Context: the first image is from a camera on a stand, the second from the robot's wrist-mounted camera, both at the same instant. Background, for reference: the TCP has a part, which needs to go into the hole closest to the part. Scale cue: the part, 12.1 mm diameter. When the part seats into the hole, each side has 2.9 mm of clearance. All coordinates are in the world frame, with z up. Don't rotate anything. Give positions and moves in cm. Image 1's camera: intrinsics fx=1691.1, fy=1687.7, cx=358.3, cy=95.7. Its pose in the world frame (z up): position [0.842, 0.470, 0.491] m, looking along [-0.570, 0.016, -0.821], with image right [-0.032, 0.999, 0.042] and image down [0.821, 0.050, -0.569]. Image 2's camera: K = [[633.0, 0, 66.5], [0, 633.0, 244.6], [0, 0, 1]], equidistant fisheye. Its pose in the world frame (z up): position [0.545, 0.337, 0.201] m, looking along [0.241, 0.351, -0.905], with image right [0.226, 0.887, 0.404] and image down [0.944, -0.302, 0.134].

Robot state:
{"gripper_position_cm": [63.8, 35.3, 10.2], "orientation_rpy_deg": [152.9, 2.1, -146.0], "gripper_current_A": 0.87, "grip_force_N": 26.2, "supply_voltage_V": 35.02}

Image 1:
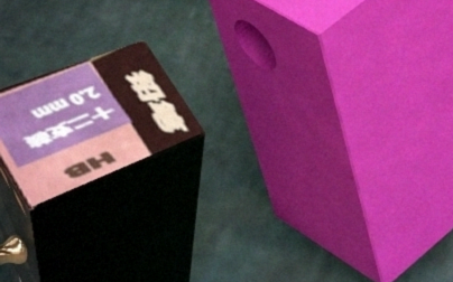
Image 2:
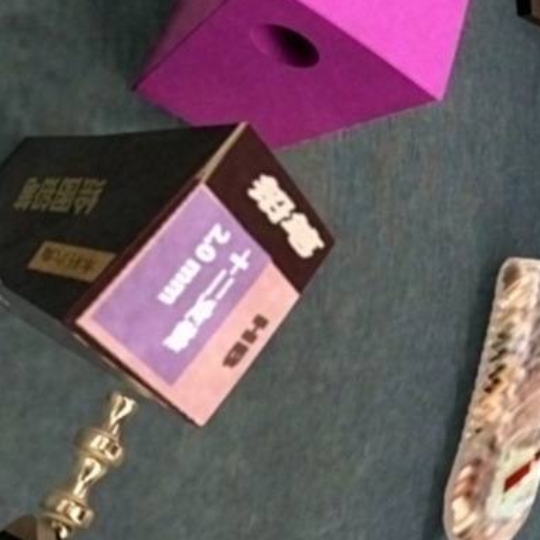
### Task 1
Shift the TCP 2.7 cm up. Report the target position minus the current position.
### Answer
[0.0, 0.0, 2.7]

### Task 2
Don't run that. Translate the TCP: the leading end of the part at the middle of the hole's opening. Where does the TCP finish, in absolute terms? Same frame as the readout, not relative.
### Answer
[56.9, 41.2, 10.7]
